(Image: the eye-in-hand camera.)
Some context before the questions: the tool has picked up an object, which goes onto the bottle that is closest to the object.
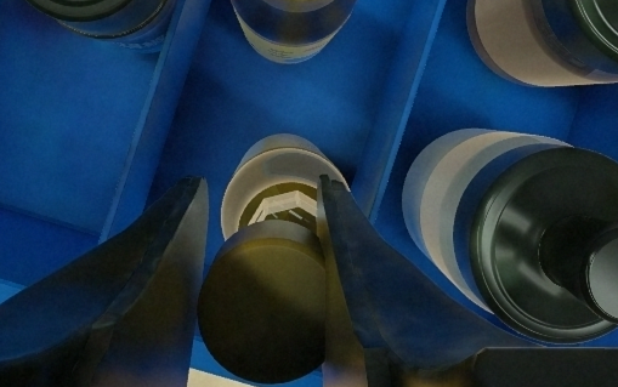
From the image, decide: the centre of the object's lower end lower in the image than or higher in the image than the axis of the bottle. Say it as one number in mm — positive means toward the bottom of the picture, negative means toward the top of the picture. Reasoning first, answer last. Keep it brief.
Leading end at (273, 283), bottle at (292, 249)
Gap along the axis ≈ 3.2 mm
Pushed straight on, it lands at (273, 279)
Its miss has a component of 30.4 px toward the bottom of the picture
Scale that way ≈ 4.68 px/mm
Offset = 30.4 / 4.68 = 6.5 mm
Final answer: 6.5
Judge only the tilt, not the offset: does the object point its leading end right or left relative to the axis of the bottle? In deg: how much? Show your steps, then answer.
Leading end at (273, 283)
10 mm back along its center line: (272, 298)
If it were straight, that would be at (273, 297)
The difference has a component of 1.1 px left
At about 5.19 px/mm, that's 1.1 / 5.19 = 0.2 mm
Its tail end leans asin(0.2 / 10) = 1° that way, so its leading end points right
Final answer: right, 1°
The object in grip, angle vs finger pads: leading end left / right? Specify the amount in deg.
left, 2°
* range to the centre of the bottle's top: 14.6 cm
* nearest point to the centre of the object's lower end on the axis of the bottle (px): (292, 252)
